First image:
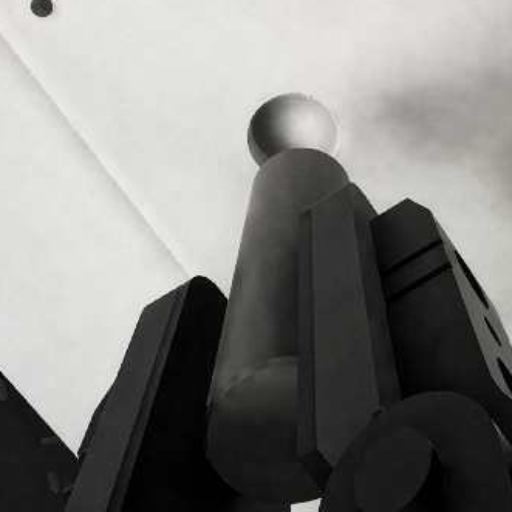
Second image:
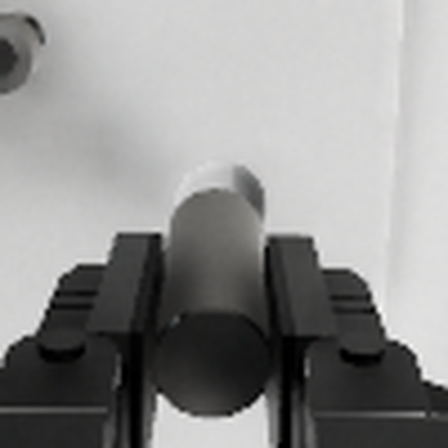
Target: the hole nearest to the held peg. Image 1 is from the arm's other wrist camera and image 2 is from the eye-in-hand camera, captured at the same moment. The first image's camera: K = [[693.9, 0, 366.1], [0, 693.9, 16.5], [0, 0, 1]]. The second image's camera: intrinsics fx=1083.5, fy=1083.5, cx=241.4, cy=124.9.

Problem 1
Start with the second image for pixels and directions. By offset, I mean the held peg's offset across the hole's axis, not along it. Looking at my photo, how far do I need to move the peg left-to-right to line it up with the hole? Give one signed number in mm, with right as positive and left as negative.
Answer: +0.7 mm
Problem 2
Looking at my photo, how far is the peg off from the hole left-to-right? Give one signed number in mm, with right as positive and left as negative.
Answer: -0.7 mm
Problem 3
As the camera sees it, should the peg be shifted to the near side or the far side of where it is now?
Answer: the far side
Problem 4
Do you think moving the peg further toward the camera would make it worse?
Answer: Yes
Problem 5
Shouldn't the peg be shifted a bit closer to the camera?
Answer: No
